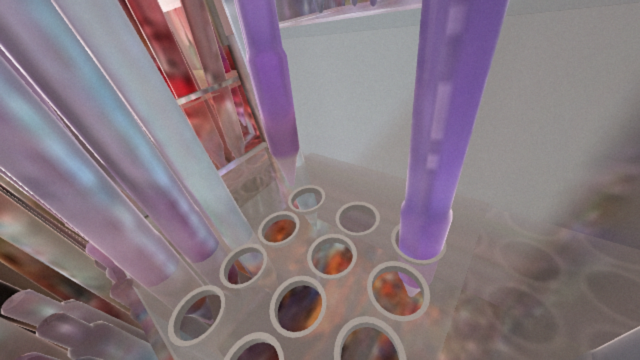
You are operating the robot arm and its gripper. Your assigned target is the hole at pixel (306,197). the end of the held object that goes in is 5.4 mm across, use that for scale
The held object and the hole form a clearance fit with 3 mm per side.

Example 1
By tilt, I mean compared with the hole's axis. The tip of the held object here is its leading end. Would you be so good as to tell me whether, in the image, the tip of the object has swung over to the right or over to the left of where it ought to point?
It has swung 5° over to the left.

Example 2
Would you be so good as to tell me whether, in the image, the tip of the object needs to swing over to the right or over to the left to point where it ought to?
It needs to swing 5° over to the right.

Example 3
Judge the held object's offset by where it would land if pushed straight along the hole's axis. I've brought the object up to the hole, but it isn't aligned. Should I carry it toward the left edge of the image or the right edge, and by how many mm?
The right edge, 4 mm

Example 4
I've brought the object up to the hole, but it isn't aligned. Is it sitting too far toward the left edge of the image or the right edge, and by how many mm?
The left edge, 4 mm

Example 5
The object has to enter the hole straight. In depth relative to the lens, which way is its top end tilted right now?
Away from the lens

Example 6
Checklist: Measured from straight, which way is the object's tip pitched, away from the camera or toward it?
The tip is pitched 4° toward the camera.

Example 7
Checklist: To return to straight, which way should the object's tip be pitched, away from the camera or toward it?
The tip should be pitched 4° away from the camera.

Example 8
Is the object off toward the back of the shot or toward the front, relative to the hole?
Toward the back

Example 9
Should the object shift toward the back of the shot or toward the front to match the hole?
Toward the front

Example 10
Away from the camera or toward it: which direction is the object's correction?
Toward the camera.
